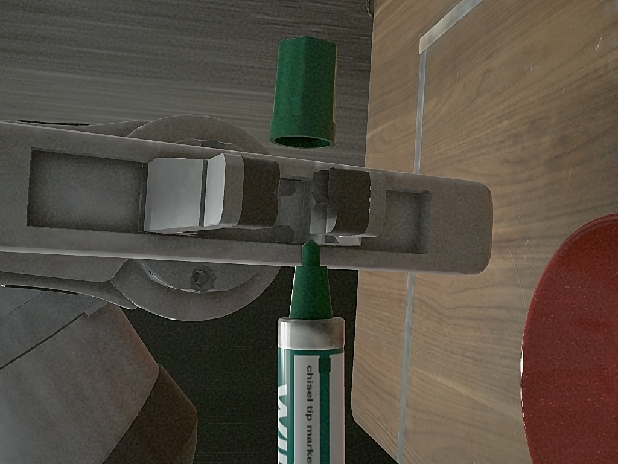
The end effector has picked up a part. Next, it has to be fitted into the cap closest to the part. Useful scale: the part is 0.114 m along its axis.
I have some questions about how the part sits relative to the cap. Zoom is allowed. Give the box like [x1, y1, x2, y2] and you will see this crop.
[180, 10, 540, 370]
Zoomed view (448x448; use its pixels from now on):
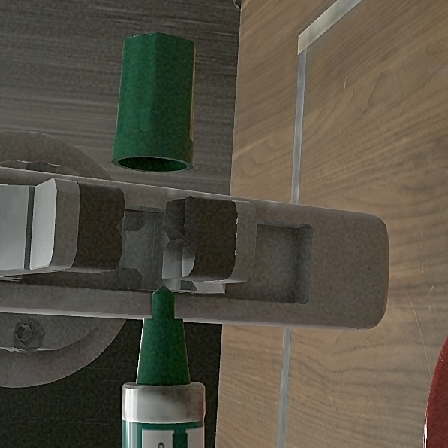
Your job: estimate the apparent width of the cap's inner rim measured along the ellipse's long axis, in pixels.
69 px
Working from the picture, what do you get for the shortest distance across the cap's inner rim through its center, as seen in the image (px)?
14 px
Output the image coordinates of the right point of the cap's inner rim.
[187, 166]
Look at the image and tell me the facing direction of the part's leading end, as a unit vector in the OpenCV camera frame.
[0.00, -1.00, 0.06]
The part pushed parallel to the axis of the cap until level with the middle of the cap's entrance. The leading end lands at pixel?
[170, 157]
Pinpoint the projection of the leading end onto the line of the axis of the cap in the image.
[144, 285]
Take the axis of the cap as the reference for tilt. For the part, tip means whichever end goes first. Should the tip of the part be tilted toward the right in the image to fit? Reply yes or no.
yes
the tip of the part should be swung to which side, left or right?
right
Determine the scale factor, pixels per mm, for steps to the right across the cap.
4.7
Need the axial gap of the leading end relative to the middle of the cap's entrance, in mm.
25.9 mm
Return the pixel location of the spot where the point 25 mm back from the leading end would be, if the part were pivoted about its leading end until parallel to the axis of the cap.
[155, 408]
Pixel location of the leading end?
[163, 284]
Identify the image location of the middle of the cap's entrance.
[152, 164]
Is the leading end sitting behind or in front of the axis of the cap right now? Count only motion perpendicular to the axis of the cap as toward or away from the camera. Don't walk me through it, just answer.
in front
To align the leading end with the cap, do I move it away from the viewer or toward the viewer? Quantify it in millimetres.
away, 8.2 mm
